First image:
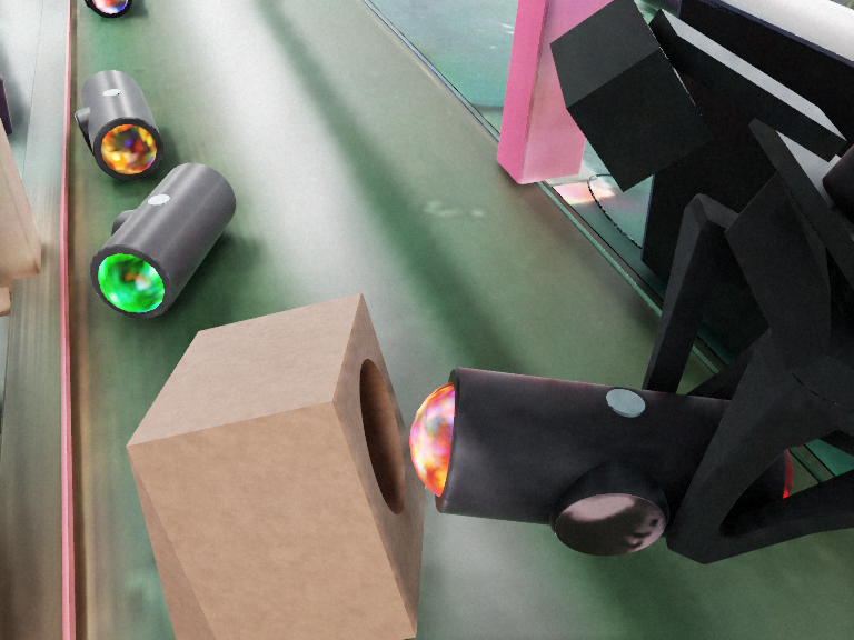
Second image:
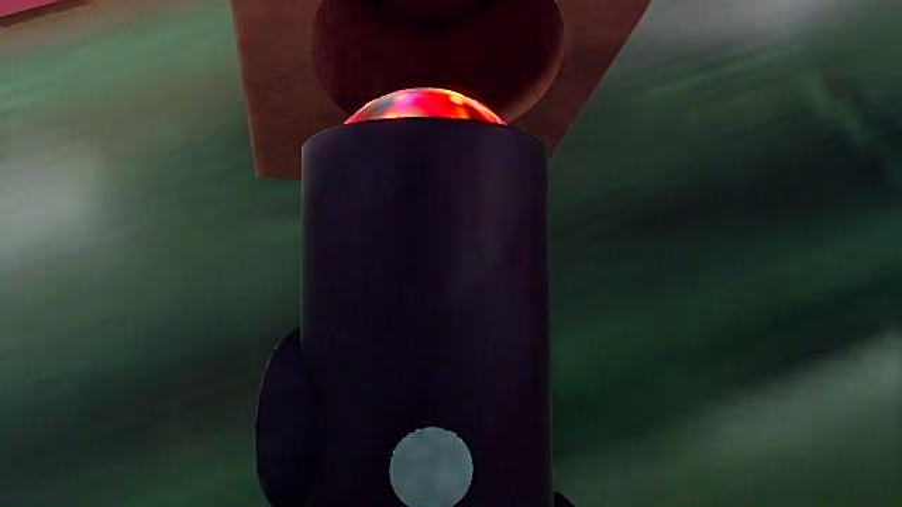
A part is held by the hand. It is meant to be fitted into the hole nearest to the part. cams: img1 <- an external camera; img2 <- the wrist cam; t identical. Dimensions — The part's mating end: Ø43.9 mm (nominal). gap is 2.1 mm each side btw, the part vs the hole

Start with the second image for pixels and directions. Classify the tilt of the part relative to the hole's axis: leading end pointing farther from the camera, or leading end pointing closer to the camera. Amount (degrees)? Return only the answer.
23° closer

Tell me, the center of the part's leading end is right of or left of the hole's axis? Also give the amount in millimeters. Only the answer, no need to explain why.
3 mm left

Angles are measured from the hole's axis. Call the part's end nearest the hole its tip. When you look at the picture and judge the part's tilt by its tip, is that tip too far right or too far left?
The tip is too far right.

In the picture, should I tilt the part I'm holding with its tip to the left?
Yes

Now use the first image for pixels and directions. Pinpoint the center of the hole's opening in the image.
(383, 435)

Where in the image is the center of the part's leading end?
(410, 434)

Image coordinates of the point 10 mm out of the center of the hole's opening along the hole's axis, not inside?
(415, 429)

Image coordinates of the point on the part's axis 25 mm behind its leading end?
(492, 444)

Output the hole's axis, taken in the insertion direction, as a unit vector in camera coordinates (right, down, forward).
[-0.97, 0.22, 0.14]

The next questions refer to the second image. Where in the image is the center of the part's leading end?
(425, 95)

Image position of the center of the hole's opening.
(438, 62)

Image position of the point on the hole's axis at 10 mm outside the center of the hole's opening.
(440, 102)

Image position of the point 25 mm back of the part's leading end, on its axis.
(426, 230)

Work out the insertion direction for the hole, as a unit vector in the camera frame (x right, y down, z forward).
[-0.05, -0.90, 0.44]

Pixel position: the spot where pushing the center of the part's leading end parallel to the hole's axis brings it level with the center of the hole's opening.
(424, 60)

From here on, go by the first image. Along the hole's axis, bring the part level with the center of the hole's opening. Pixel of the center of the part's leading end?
(383, 440)

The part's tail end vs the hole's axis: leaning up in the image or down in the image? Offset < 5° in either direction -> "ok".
Down

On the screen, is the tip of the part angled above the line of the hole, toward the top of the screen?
Yes
